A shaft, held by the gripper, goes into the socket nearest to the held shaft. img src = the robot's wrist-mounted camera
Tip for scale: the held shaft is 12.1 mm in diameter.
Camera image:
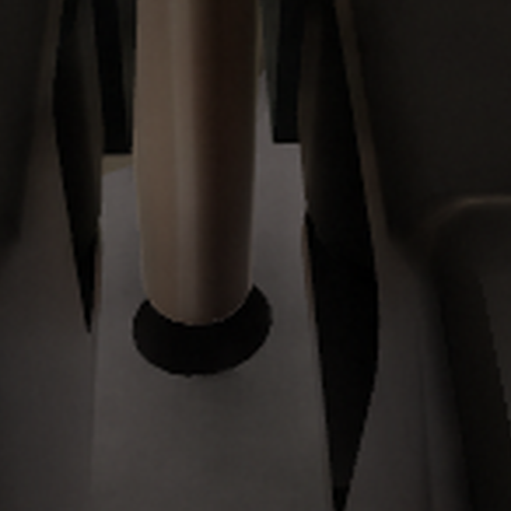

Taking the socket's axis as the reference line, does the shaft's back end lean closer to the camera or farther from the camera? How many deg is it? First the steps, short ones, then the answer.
If it were straight, the shaft would be seen about 45° from end-on
It's seen about 42° from end-on
Its back end leans 45 - 42 = 3° closer to the camera, so its leading end points farther from the camera
=> 3 degrees closer
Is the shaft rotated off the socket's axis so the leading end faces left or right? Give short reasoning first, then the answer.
Leading end at (197, 286)
30 mm back along its center line: (193, 72)
If it were straight, that would be at (154, 66)
The difference has a component of 36.7 px right
At about 10.63 px/mm, that's 36.7 / 10.63 = 3.5 mm
Its back end leans asin(3.5 / 30) = 7° that way, so its leading end points left
=> left
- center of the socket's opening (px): (201, 322)
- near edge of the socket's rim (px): (212, 375)
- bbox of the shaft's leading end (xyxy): [143, 247, 251, 328]
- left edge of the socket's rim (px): (132, 335)
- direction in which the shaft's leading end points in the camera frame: [0.01, 0.72, 0.69]
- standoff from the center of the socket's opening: 4.2 mm
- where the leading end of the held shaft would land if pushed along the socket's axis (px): (202, 311)
